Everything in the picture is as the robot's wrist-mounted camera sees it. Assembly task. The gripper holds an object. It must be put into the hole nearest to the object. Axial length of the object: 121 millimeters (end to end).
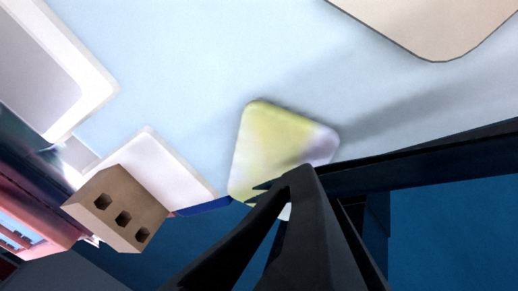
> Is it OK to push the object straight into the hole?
Not yet. Tilt the object's rear end 12 degrees to the far side, pivoting on its leading end. Shift the object 4.6 mm toward the bottom of the picture. Then push it straight in.

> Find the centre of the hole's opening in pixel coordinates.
(123, 218)

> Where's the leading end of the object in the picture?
(248, 195)

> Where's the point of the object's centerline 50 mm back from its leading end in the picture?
(324, 183)

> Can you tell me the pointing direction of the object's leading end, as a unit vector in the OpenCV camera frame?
[-0.64, 0.24, 0.73]

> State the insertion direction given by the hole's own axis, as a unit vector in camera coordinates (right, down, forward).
[-0.78, 0.22, 0.58]

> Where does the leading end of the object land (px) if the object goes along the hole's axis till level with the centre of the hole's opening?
(123, 213)

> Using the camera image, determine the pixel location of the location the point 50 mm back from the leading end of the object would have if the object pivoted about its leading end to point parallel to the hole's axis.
(336, 182)

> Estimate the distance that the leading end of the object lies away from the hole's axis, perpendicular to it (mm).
4.6 mm
